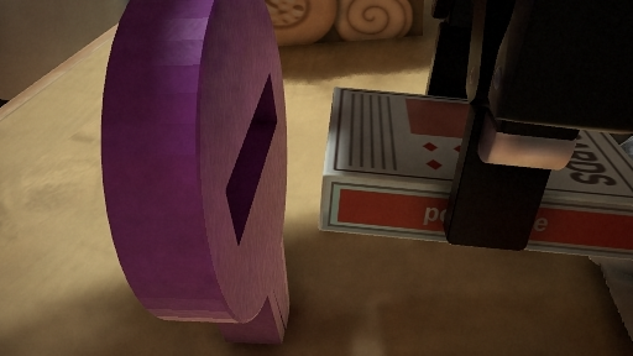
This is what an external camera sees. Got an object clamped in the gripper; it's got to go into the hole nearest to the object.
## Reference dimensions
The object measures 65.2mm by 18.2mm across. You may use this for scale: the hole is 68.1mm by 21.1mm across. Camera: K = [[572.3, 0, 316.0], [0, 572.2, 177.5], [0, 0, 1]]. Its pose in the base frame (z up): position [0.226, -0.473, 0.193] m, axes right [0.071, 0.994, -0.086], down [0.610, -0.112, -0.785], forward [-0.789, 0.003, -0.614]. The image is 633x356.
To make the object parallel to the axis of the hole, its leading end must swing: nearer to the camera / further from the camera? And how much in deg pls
Further, 6°

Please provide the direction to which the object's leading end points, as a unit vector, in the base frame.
[-0.15, -0.98, 0.14]

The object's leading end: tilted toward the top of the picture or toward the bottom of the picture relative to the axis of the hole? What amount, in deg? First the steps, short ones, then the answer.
Leading end at (327, 149)
50 mm back along its center line: (485, 163)
If it were straight, that would be at (490, 147)
The difference has a component of 15.9 px toward the bottom of the picture
At about 3.24 px/mm, that's 15.9 / 3.24 = 4.9 mm
Its rear end leans asin(4.9 / 50) = 6° that way, so its leading end points toward the top of the picture
Final answer: Up, 6°

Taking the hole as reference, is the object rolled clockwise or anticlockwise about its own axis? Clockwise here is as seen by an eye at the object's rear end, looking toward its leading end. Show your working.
Across its leading end, its midline runs from (324, 174) to (329, 122)
Matched to the hole, that would run from (325, 171) to (329, 124)
So it's rolled about 8° clockwise
Final answer: Clockwise

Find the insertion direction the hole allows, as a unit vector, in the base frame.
[-0.18, -0.98, 0.00]

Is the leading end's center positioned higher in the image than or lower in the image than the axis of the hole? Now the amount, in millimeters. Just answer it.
Higher, 0.1 mm
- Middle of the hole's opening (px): (256, 149)
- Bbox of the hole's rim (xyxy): [225, 71, 277, 247]
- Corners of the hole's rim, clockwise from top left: (270, 71), (277, 121), (238, 247), (225, 190)
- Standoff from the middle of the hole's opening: 23.1 mm
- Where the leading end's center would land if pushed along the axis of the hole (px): (255, 149)
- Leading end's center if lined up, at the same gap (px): (327, 149)
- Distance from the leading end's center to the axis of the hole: 0.3 mm
